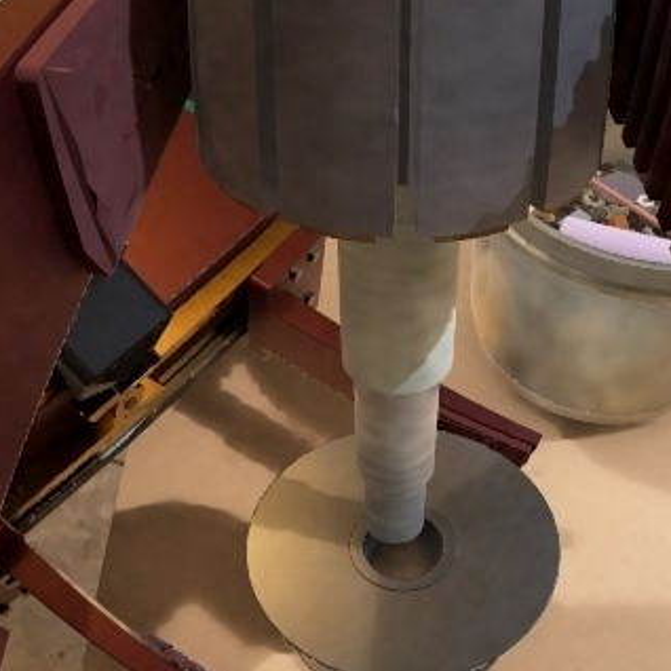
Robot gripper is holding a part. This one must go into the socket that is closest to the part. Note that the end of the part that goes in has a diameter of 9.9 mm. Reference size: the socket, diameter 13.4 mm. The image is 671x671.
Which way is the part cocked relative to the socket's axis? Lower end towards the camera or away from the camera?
Towards
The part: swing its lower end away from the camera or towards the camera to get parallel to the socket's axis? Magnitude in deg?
12° away
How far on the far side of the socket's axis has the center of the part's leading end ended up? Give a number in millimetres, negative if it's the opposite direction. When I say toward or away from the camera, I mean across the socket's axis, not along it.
3.5
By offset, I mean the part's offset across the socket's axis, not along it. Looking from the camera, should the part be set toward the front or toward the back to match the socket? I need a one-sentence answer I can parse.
It should be set toward the front.
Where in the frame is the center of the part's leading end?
(394, 524)
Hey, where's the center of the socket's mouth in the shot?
(403, 545)
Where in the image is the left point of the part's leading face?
(365, 523)
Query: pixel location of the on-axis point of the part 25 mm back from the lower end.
(395, 444)
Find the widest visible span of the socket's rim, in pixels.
79
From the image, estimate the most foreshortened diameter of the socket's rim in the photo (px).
64
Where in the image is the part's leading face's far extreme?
(395, 503)
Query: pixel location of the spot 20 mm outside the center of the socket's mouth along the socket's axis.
(405, 509)
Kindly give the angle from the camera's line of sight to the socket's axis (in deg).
18
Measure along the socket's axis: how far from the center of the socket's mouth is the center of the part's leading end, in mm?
2.9 mm
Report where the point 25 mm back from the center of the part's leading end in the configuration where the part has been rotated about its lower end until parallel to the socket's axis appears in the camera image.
(395, 472)
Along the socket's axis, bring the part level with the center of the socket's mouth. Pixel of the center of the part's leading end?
(394, 529)
